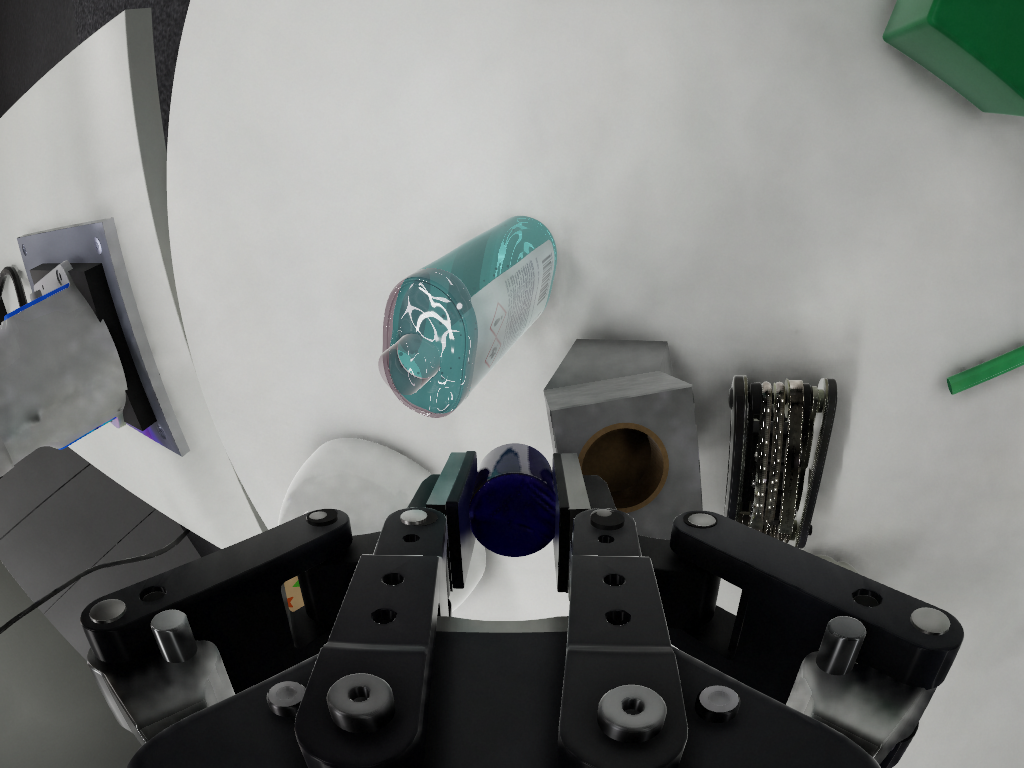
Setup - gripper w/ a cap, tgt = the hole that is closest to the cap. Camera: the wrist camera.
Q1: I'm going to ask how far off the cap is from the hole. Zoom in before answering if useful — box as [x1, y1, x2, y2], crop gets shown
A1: [280, 90, 810, 620]
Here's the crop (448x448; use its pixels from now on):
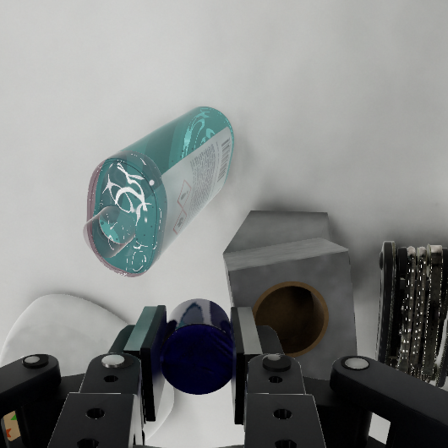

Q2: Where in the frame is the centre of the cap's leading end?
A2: (198, 328)

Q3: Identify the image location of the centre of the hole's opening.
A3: (290, 320)

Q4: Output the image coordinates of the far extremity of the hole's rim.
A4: (298, 351)

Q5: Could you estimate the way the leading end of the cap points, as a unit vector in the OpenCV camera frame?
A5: [0.01, -0.18, 0.98]

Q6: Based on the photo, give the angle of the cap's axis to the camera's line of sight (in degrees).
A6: 21 degrees

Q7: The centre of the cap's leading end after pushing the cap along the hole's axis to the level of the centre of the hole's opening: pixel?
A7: (198, 321)

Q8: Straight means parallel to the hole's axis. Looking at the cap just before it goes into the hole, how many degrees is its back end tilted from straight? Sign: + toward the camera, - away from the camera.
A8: -3°

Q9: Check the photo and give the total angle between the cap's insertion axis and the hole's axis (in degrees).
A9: 3 degrees
